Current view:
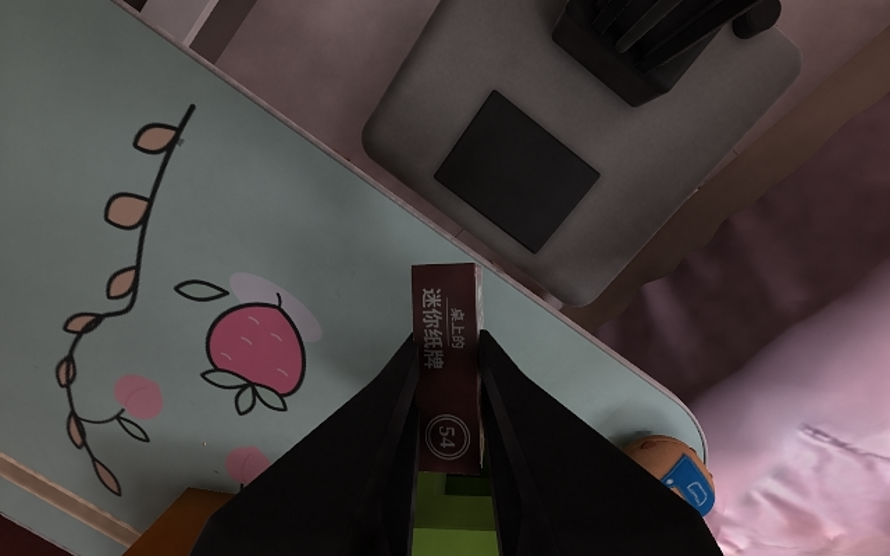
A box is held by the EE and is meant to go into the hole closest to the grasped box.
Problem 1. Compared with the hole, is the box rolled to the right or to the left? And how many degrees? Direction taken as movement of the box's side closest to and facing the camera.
4° left
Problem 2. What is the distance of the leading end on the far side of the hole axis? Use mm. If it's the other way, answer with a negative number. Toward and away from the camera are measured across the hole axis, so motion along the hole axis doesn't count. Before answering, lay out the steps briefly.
Leading end at (457, 440), hole at (465, 452)
Gap along the axis ≈ 28.4 mm
Pushed straight in, it lands at (459, 506)
Its miss has a component of 53.5 px nearer to the camera
Scale that way ≈ 1.96 px/mm
Offset = 53.5 / 1.96 = 27.3 mm
Answer: -27.3
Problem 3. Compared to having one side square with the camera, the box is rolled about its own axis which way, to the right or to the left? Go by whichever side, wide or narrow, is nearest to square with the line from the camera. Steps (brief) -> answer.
Across its leading end, its midline runs from (430, 439) to (484, 441)
Square to the camera, that would run from (429, 441) to (484, 440)
So it's rolled about 8° to the left
Answer: Left
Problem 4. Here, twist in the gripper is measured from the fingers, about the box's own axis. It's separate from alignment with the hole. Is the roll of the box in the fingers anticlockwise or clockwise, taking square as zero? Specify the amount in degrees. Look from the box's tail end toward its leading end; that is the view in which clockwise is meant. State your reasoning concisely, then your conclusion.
Across its leading end, its midline runs from (430, 439) to (484, 441)
Square in the fingers, that would run from (429, 441) to (484, 440)
So it's rolled about 8° clockwise
Answer: 8° clockwise
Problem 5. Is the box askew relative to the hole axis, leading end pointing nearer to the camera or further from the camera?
Nearer
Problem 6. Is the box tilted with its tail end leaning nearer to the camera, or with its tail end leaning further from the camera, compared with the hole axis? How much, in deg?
14° further
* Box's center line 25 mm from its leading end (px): (454, 369)
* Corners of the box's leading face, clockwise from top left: (440, 416), (486, 417), (481, 476), (416, 472)
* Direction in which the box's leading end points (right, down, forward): [0.03, 1.00, 0.01]
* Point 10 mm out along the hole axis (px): (464, 433)
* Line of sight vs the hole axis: 49°
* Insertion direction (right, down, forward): [0.05, 0.97, 0.24]
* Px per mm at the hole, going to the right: 2.2
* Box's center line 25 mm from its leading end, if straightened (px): (454, 376)
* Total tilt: 14°
